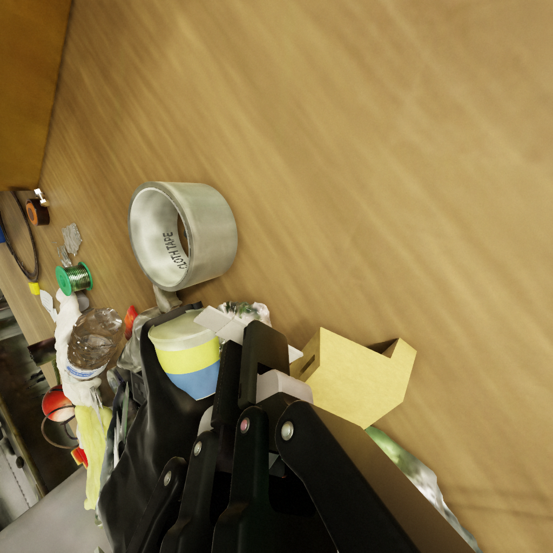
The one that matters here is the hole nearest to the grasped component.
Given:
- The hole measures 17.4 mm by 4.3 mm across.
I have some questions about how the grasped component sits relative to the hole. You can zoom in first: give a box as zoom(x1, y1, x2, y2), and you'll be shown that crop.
zoom(150, 270, 320, 440)
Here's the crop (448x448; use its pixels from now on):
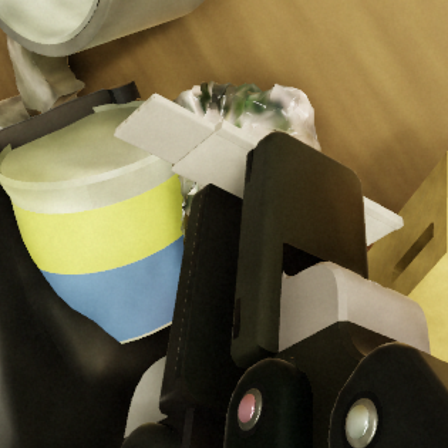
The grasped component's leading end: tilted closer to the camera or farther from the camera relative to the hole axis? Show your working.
If it were straight, the grasped component would be seen about 73° from end-on
It's seen about 50° from end-on
Its tail end leans 73 - 50 = 23° closer to the camera, so its leading end points farther from the camera
=> farther
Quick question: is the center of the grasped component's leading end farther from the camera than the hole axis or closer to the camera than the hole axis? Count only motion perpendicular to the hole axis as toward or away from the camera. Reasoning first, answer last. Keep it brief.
Leading end at [375, 237], hole at [411, 253]
Gap along the axis ≈ 7.5 mm
Pushed straight in, it lands at [409, 252]
Its miss has a component of 2.8 px farther from the camera
Scale that way ≈ 1.75 px/mm
Offset = 2.8 / 1.75 = 1.6 mm
=> farther
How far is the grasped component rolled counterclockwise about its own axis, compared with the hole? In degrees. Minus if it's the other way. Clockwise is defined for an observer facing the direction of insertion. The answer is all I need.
-2
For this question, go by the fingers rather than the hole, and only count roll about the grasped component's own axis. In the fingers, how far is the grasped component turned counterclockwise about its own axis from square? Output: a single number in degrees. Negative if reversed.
1
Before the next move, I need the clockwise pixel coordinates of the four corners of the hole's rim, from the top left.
[433, 219], [433, 236], [391, 286], [392, 268]
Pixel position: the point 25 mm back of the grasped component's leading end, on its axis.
[279, 188]
